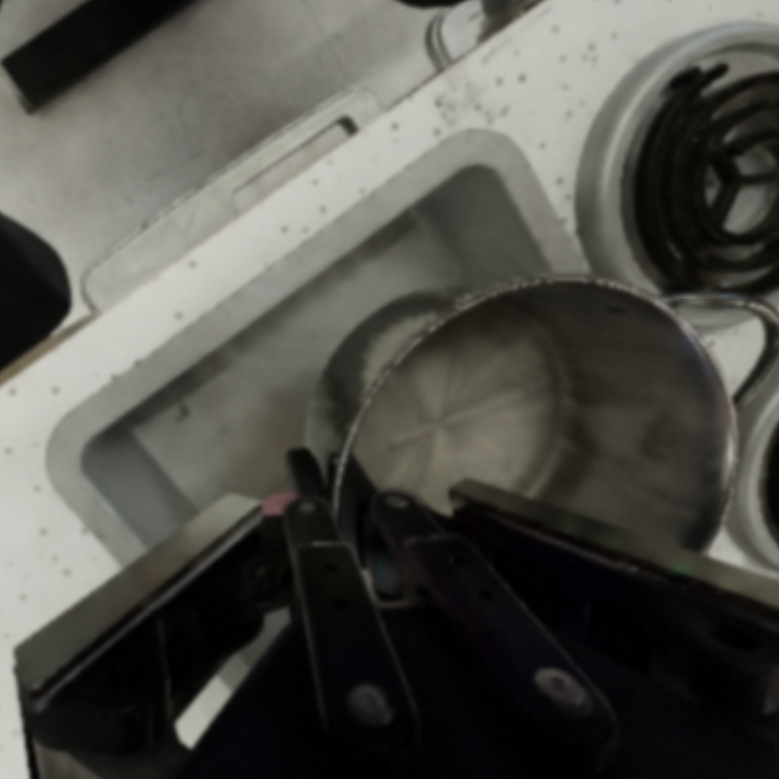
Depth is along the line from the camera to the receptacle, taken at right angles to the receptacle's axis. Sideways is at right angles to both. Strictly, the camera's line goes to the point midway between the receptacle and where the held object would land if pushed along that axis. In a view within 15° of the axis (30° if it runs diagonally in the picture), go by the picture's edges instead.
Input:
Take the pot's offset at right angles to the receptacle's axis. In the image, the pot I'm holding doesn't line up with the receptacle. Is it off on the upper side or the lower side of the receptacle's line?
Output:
upper

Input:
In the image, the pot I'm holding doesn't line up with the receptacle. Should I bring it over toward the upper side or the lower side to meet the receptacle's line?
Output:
lower

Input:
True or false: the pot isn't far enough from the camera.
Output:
False

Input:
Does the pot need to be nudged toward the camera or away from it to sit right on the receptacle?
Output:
Toward it

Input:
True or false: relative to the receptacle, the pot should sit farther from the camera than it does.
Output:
False
